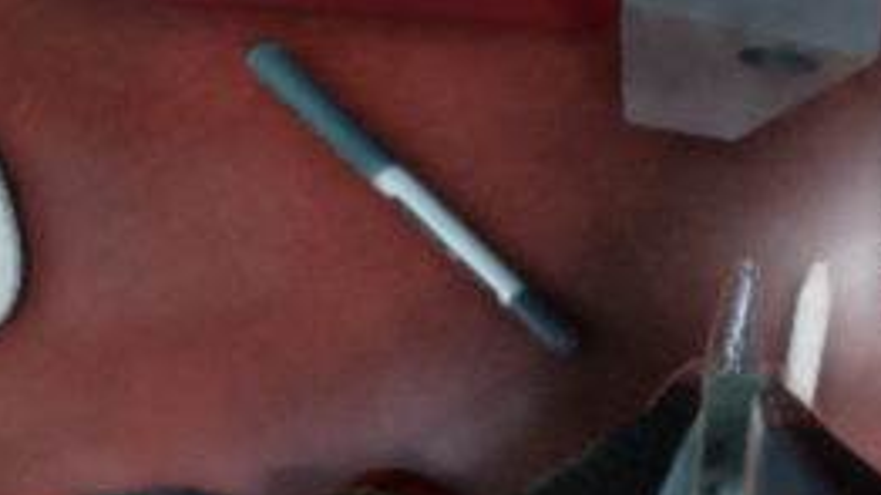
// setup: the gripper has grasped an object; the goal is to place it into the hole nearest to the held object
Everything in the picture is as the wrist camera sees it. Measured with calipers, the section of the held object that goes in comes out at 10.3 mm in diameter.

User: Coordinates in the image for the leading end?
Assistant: (747, 259)
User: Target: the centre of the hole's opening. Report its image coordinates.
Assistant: (778, 61)
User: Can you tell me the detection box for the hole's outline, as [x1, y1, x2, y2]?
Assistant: [737, 47, 819, 74]
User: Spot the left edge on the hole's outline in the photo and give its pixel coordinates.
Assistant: (737, 56)
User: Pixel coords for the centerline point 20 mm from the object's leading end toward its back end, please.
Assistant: (730, 383)
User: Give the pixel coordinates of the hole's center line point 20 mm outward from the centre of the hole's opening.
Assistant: (758, 198)
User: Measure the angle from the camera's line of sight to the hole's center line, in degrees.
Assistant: 74
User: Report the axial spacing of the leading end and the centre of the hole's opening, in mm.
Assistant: 29.2
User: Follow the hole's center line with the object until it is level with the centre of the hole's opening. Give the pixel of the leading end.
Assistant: (775, 61)
